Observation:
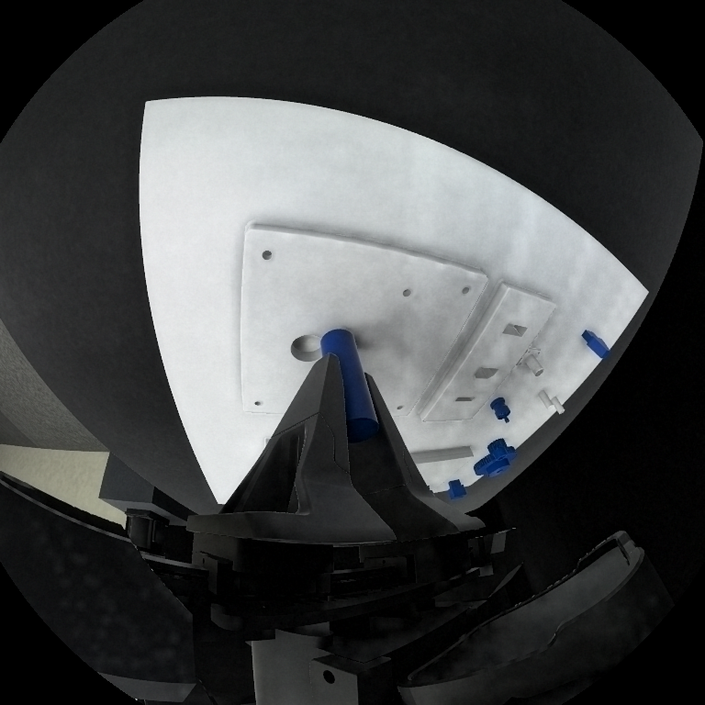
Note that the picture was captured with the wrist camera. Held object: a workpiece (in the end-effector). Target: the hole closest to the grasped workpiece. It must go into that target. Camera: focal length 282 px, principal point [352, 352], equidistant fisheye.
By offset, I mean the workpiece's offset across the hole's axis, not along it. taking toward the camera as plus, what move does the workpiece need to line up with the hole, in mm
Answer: -4.2 mm

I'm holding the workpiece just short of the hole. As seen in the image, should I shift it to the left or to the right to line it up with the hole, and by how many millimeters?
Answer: To the left, 13.9 mm

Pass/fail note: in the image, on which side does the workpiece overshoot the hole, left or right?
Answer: Right
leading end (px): [337, 342]
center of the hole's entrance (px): [308, 349]
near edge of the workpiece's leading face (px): [336, 328]
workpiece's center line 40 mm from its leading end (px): [352, 411]
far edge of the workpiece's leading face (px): [338, 354]
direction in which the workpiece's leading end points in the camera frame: [-0.17, -0.66, 0.73]
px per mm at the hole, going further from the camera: 1.6
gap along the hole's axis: 2.5 mm
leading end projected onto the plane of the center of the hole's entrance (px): [336, 338]
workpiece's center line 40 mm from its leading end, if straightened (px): [351, 413]
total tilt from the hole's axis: 1 deg
